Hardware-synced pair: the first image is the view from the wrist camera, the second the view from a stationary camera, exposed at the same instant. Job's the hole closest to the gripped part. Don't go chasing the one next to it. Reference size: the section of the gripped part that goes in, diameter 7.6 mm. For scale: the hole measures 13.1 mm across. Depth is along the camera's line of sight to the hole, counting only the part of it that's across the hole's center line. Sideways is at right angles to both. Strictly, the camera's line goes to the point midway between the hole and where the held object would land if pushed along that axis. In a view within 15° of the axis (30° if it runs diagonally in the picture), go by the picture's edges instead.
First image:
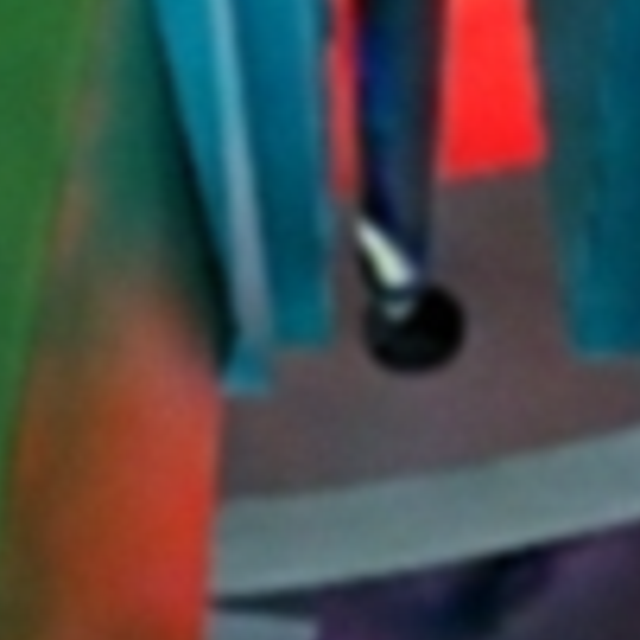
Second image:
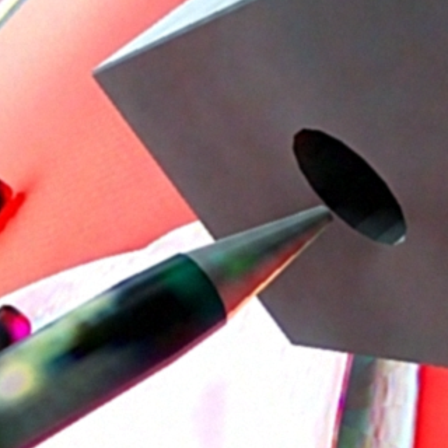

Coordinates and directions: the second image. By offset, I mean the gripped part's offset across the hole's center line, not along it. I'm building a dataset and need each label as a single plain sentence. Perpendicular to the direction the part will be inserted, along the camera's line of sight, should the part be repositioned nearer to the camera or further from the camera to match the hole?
It should be repositioned further from the camera.
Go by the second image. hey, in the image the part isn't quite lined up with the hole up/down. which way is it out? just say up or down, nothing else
down
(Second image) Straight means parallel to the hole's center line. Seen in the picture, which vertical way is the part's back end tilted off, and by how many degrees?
Up, 7°
